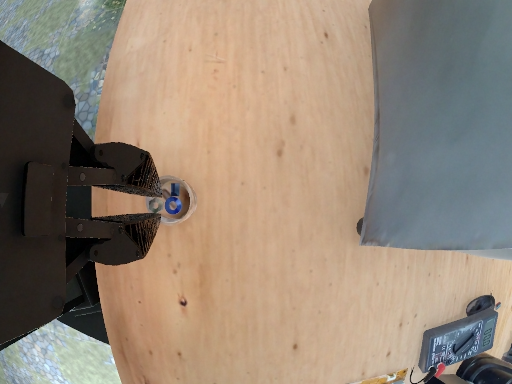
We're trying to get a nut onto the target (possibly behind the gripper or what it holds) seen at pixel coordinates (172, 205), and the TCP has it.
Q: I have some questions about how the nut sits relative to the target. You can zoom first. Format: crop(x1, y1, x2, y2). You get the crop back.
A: crop(90, 160, 190, 260)
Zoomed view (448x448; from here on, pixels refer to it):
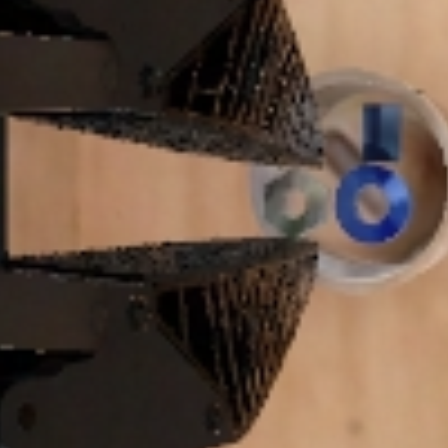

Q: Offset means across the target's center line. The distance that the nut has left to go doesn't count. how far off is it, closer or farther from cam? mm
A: farther, 8.5 mm

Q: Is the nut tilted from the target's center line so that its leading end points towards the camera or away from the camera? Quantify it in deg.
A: Can't tell exactly from this view: somewhere between 14° towards and 31° away. I'd look again from closer, or from another side.

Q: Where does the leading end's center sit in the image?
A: [301, 203]

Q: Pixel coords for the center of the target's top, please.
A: [370, 204]

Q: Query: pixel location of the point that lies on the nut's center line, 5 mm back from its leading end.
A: [292, 203]

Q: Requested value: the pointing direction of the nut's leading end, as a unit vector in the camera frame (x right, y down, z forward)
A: [-0.07, 0.06, 1.00]

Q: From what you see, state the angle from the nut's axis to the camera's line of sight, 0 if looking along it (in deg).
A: 19°

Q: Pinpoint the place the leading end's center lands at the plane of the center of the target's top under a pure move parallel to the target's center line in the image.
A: [331, 204]

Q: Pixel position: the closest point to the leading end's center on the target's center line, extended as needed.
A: [343, 203]
